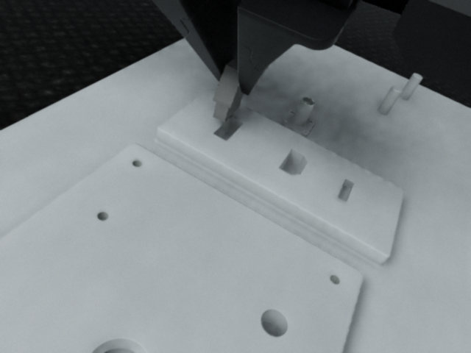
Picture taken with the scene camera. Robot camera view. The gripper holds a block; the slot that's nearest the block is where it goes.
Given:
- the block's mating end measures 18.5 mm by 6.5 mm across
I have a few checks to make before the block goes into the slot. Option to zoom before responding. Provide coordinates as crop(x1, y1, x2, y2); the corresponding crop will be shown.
crop(170, 60, 270, 160)
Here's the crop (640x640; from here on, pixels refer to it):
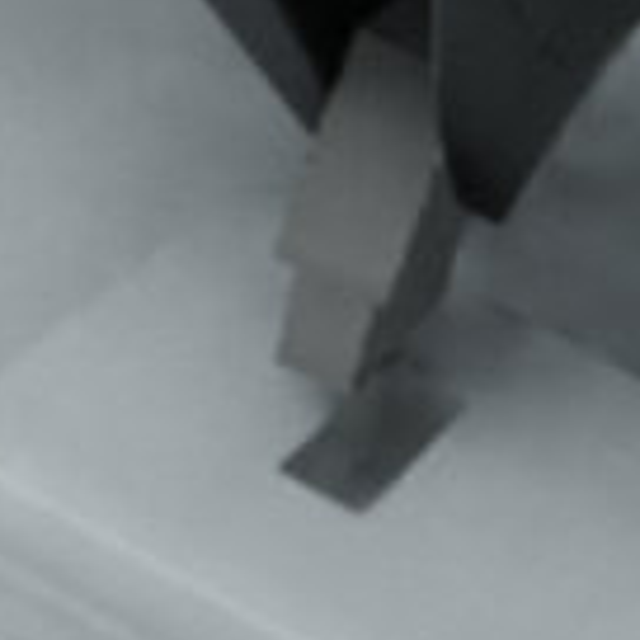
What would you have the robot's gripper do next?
Twist the block 3° clockwise, as seen from its rear end. Shift the block 4 mm right and 5 mm to the near side. Then slide it straight in.
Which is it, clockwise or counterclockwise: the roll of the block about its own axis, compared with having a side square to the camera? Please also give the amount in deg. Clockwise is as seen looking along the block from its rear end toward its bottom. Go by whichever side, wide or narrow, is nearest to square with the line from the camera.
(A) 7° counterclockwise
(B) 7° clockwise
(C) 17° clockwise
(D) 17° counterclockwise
C
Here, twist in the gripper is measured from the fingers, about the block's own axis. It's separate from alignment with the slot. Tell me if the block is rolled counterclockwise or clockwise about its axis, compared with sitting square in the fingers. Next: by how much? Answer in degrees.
counterclockwise, 2°
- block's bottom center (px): [362, 326]
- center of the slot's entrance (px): [377, 433]
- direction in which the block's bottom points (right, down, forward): [-0.23, 0.70, 0.67]
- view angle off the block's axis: 57°
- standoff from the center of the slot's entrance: 6 mm
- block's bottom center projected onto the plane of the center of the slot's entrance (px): [346, 383]
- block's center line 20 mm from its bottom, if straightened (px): [427, 103]
